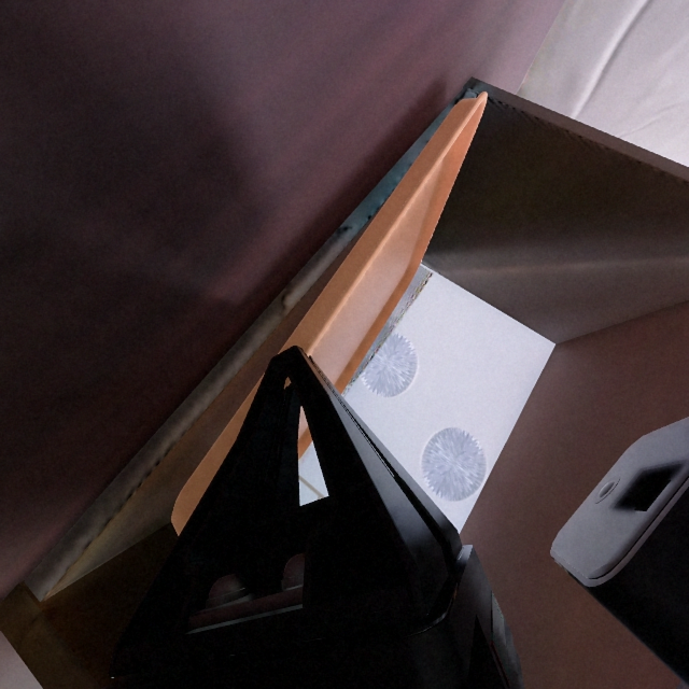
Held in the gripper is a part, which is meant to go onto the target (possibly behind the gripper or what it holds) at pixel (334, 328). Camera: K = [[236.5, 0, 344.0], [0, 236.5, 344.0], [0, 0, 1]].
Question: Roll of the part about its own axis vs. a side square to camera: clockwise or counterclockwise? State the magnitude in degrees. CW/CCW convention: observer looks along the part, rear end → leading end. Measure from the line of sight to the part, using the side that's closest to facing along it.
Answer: 16° clockwise
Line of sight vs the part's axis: 78°
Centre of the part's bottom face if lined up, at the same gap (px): x=346, y=337
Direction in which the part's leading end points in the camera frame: [-0.84, -0.50, 0.19]

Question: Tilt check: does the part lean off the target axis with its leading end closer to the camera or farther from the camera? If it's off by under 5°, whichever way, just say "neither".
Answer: neither

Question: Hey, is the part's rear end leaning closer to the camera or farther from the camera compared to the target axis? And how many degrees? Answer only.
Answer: 1° closer
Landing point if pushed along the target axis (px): x=337, y=317
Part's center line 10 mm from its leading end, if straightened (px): x=359, y=332
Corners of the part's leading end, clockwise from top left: x=466, y=85, x=405, y=271, x=291, y=449, x=147, y=532
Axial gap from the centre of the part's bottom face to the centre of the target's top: 14.8 mm

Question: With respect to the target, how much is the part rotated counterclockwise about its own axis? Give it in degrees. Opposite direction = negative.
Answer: +2

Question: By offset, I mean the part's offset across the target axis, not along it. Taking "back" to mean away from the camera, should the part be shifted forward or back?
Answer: back

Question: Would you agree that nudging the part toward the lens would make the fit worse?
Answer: Yes
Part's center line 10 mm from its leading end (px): x=360, y=331
